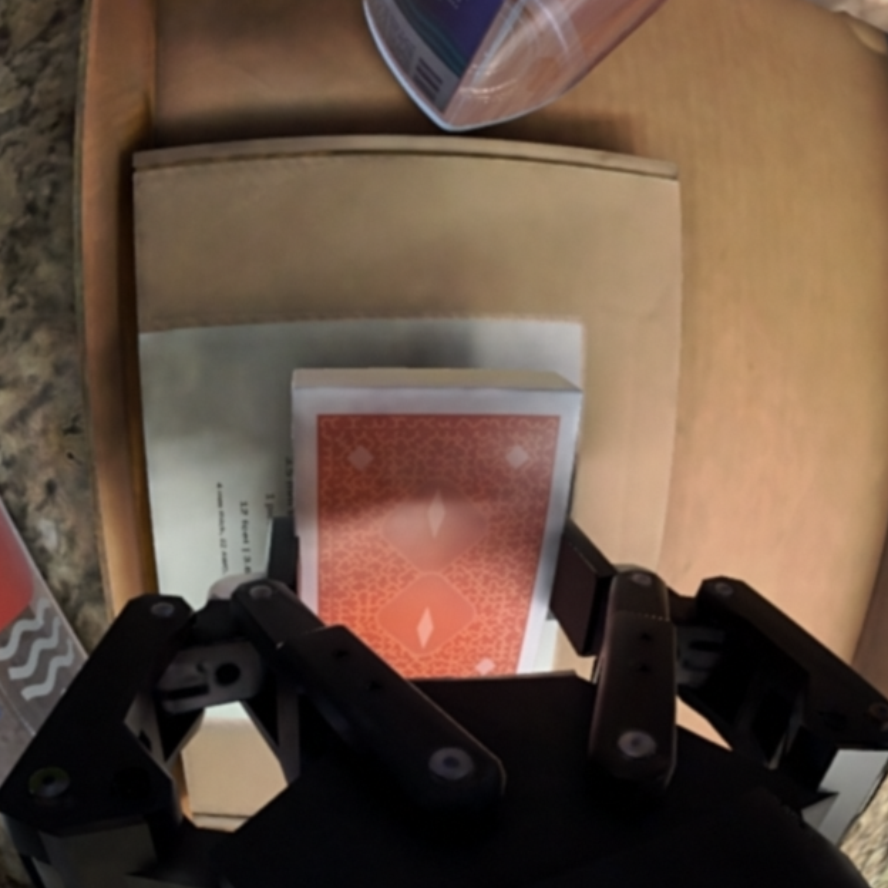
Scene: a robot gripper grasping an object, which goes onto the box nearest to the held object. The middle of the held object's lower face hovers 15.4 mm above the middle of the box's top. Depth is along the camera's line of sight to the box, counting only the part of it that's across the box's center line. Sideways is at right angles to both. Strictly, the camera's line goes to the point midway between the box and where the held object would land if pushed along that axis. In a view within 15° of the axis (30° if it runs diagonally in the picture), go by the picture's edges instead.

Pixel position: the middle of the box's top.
[422, 542]

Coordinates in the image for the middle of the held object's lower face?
[419, 537]

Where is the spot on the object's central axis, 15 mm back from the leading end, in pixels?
[428, 566]

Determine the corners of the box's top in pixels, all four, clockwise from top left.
[131, 149], [680, 159], [603, 813], [191, 825]

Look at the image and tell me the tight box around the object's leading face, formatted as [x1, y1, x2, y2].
[293, 367, 556, 672]

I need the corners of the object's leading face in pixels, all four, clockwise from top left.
[293, 367], [556, 370], [510, 665], [298, 672]

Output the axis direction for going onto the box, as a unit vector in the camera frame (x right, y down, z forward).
[0.07, -0.26, 0.96]

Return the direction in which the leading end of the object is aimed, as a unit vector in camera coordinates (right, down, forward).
[0.02, -0.41, 0.91]

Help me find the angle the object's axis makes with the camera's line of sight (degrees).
30°

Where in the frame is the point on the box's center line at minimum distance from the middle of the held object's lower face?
[429, 561]

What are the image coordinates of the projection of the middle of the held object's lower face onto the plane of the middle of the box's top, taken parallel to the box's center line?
[413, 519]

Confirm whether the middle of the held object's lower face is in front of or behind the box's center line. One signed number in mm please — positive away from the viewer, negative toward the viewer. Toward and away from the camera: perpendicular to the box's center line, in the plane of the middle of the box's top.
-7.6

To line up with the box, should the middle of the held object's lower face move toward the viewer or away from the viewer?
away

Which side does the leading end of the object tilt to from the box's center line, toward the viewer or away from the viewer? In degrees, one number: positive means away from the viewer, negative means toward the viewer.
-9

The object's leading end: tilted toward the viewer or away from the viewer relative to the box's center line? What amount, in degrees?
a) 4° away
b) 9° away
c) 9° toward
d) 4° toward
c

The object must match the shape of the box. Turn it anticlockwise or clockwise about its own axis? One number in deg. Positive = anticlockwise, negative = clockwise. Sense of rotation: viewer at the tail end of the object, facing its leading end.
1
